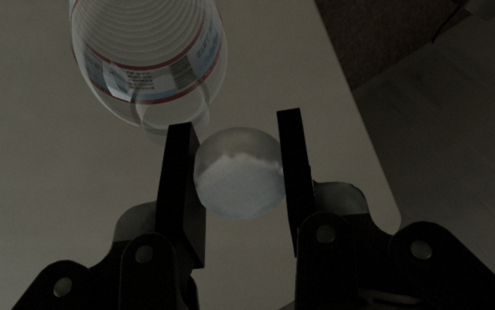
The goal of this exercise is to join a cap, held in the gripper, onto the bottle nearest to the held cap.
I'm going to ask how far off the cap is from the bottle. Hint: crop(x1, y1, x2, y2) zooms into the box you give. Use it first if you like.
crop(110, 20, 360, 270)
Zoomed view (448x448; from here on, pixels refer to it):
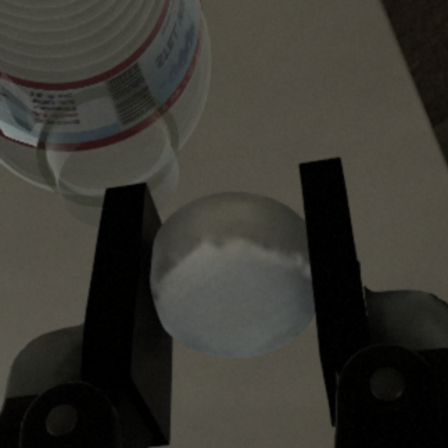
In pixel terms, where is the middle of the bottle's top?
(120, 181)
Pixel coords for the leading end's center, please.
(234, 257)
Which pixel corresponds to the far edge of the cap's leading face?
(251, 315)
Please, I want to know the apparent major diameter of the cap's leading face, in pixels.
164
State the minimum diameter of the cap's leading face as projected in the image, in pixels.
127
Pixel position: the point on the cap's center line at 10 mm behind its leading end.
(234, 297)
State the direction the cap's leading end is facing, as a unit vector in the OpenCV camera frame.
[-0.02, -0.62, 0.78]
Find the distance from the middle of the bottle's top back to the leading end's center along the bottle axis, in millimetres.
21.2
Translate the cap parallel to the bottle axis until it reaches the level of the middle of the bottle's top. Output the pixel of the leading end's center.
(201, 184)
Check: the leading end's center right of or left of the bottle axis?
Right
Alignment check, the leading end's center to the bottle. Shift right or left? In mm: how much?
14.1 mm left
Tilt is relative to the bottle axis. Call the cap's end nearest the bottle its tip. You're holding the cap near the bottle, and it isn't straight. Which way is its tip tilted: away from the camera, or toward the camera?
away
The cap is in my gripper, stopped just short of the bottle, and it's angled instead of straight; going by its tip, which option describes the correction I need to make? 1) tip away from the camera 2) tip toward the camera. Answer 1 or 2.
2
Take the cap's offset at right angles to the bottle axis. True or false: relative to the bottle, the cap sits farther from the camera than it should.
True
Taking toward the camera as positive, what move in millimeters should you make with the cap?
7.6 mm
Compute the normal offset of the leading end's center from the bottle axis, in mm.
16.0
